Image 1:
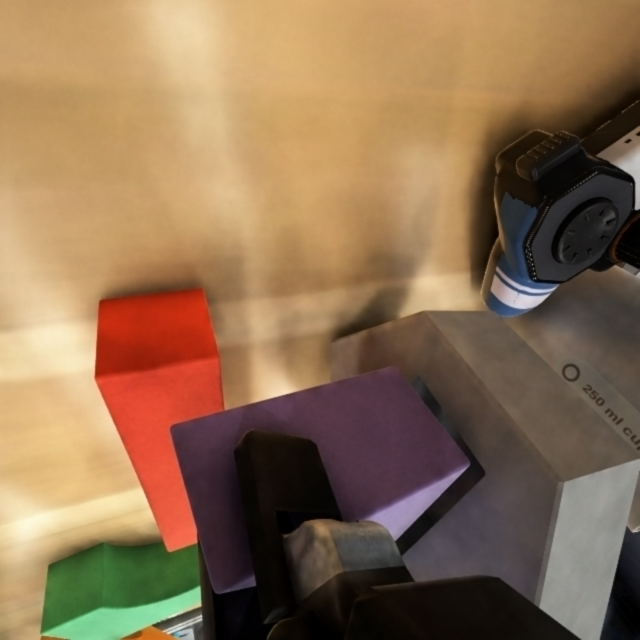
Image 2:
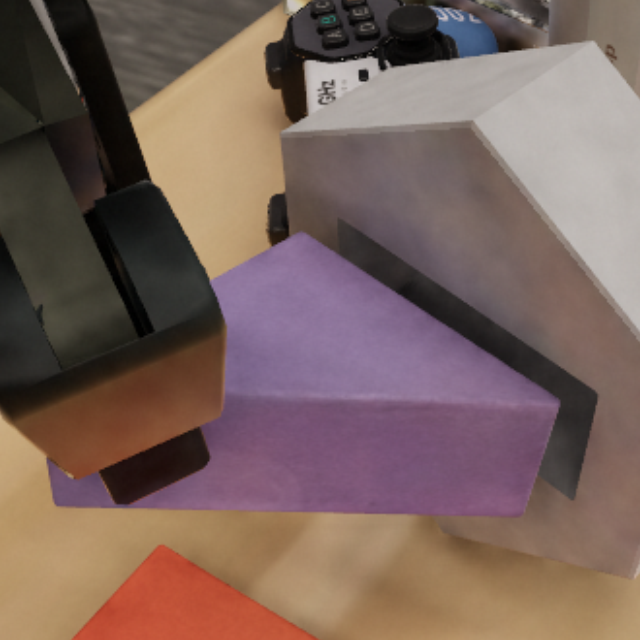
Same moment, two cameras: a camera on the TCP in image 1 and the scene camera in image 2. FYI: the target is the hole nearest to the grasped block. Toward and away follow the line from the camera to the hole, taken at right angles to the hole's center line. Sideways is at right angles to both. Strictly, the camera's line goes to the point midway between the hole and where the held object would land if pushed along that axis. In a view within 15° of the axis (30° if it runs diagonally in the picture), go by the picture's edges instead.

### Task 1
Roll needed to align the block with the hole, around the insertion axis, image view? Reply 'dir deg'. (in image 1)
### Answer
ccw 2
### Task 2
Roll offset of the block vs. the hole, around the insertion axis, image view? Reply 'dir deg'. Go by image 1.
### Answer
cw 2
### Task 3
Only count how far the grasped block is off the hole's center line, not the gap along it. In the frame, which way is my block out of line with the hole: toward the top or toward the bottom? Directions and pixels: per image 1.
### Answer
top
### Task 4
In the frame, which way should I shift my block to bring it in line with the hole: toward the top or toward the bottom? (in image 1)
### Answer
bottom
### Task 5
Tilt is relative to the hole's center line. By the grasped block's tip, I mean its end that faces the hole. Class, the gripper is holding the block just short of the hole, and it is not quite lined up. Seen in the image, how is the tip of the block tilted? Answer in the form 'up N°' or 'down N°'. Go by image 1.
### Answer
up 9°
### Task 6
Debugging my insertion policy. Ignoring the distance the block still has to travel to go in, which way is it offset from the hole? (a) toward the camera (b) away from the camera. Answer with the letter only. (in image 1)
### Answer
a
